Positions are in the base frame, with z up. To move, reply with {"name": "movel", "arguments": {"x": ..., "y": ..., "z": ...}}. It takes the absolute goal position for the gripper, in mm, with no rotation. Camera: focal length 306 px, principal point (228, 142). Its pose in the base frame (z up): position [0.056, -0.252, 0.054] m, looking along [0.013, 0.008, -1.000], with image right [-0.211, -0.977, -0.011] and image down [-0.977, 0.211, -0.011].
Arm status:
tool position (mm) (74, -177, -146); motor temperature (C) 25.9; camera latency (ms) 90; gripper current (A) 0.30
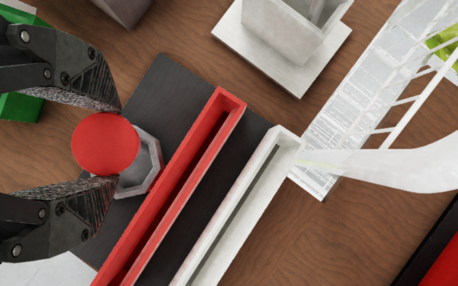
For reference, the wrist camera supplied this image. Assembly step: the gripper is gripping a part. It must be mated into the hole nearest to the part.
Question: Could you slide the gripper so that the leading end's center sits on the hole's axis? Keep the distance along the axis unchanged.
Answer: {"name": "movel", "arguments": {"x": 61, "y": -174, "z": -146}}
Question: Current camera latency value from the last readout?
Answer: 90 ms
